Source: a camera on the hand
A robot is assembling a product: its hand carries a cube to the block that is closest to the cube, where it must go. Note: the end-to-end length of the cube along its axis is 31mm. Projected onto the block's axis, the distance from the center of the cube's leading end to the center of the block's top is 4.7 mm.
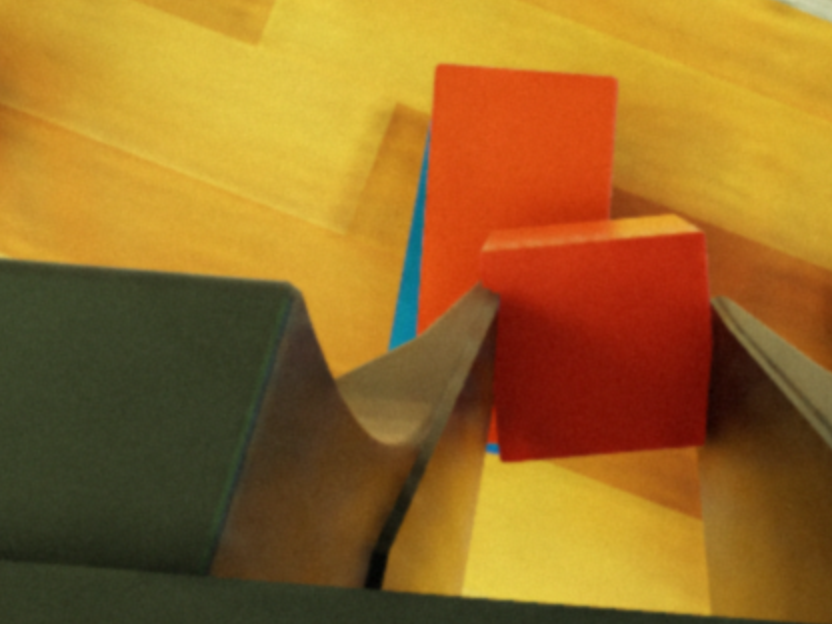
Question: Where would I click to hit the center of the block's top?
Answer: (514, 255)

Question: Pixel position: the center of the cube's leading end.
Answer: (590, 312)

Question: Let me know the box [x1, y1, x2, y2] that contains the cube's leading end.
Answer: [489, 213, 688, 407]

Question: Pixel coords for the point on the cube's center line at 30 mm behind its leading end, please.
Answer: (600, 346)

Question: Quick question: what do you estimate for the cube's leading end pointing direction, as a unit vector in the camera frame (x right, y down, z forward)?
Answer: [0.00, -0.17, 0.99]

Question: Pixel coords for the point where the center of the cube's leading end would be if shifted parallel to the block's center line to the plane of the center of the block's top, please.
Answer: (588, 313)

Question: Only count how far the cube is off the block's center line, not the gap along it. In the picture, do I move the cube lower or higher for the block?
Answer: Move it higher in the picture.

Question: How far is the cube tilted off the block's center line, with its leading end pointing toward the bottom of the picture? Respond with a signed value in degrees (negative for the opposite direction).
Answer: -10

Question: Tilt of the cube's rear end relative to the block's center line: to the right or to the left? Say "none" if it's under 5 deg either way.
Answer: none

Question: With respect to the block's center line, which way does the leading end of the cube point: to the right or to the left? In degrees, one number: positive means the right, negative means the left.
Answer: 1

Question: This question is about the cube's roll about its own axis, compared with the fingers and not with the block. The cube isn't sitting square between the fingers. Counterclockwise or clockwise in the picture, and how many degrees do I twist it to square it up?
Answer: Clockwise, 10°

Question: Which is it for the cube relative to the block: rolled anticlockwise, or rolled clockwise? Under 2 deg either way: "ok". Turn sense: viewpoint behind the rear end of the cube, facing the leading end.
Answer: anticlockwise
